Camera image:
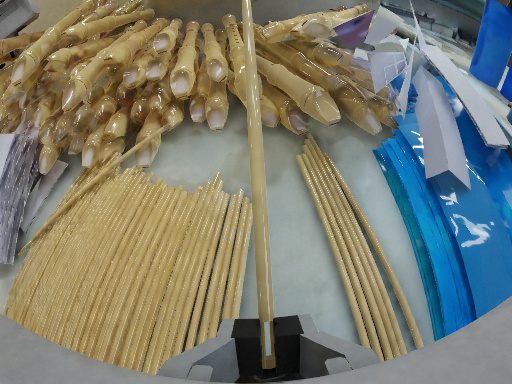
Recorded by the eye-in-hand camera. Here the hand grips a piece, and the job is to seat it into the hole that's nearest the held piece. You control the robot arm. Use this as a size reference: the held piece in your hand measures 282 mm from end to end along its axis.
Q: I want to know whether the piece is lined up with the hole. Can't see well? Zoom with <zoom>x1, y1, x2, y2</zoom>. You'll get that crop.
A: <zoom>200, 264, 320, 384</zoom>
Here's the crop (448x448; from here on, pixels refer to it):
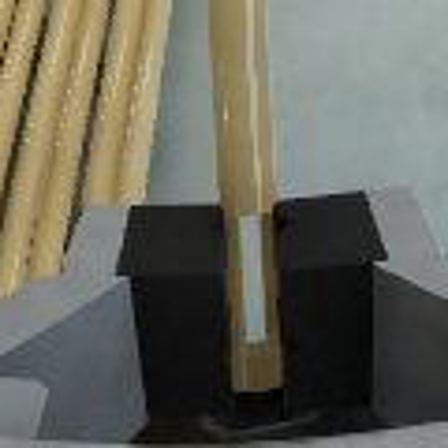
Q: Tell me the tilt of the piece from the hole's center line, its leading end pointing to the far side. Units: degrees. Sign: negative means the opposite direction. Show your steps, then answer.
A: If it were straight, the piece would be seen about 55° from end-on
It's seen about 59° from end-on
Its rear end leans 59 - 55 = 4° to the far side, so its leading end points to the near side
So: -4
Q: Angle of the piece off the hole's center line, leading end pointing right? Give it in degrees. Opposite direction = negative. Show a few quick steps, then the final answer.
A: Leading end at (258,383)
30 mm back along its center line: (244,134)
If it were straight, that would be at (220,141)
The difference has a component of 25.2 px right
At about 10.05 px/mm, that's 25.2 / 10.05 = 2.5 mm
Its rear end leans asin(2.5 / 30) = 5° that way, so its leading end points left
So: -5
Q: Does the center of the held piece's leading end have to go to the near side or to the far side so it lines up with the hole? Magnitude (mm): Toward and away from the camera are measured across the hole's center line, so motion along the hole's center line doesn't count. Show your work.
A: Leading end at (258,383), hole at (260,402)
Gap along the axis ≈ 4.1 mm
Pushed straight in, it lands at (262,411)
Its miss has a component of 9.4 px to the near side
Scale that way ≈ 4.85 px/mm
Offset = 9.4 / 4.85 = 1.9 mm
So: far side, 1.9 mm
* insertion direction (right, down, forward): [0.14, 0.98, -0.16]
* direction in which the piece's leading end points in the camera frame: [0.06, 0.97, -0.23]
